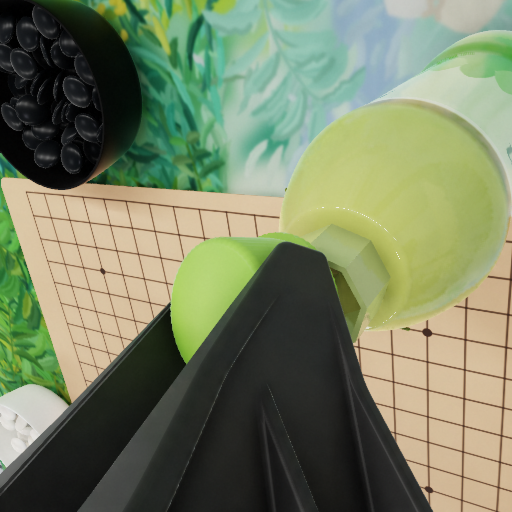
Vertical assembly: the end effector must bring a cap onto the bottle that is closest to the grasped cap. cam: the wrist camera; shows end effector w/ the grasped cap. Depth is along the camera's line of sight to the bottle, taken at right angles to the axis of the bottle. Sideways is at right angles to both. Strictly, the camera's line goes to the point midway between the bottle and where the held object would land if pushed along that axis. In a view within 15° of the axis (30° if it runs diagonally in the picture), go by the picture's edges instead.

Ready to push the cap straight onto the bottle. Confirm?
No. Tilt the cap's tail end 26 deg right and 9 deg to the far side, pivoting on its leading end. Shift the cap 4.5 mm right. Then guide it straight on.
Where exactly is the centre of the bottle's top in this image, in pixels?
(312,302)
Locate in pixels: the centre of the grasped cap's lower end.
(279,307)
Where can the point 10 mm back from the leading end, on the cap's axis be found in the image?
(247,310)
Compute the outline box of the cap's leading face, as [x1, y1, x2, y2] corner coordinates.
[229, 232, 340, 384]
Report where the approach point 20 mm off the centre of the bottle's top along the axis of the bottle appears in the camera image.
(270,348)
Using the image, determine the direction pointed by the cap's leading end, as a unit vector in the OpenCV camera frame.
[0.70, 0.00, 0.71]
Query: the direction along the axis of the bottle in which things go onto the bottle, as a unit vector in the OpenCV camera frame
[0.51, -0.42, 0.75]
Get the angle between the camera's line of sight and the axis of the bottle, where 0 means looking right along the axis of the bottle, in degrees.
40 deg
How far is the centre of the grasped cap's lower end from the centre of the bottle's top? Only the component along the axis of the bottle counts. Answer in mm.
9.9 mm
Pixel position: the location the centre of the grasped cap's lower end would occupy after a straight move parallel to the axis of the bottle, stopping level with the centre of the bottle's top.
(300,287)
